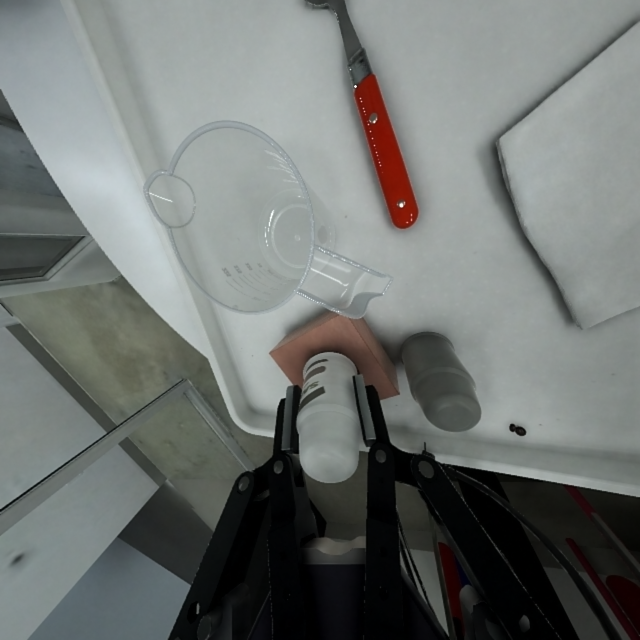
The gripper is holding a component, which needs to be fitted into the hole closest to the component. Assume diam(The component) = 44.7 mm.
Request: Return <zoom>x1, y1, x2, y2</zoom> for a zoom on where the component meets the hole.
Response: <zoom>190, 280, 390, 480</zoom>
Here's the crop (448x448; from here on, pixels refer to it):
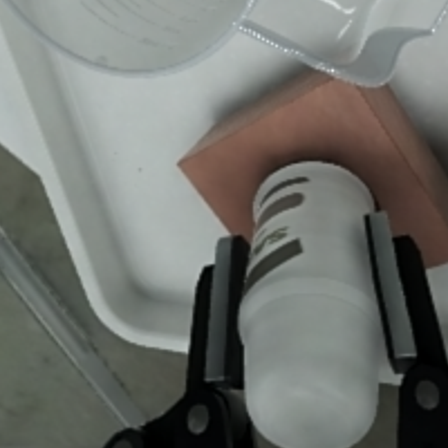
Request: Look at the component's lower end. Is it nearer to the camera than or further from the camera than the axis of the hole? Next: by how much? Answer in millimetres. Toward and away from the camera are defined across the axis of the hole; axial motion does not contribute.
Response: 6.7 mm nearer
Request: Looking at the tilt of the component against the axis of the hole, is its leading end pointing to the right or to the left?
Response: left
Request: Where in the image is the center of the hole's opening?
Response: (318, 214)
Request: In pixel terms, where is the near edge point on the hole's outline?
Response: (335, 164)
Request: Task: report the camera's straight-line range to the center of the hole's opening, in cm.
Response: 17.4 cm
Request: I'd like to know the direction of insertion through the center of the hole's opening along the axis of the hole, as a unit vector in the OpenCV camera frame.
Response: [0.27, -0.37, 0.89]
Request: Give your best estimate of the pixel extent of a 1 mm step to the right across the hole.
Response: 2.6
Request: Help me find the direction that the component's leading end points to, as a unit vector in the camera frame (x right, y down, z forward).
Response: [0.06, -0.39, 0.92]
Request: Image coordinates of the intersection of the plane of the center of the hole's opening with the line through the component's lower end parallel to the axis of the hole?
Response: (317, 199)
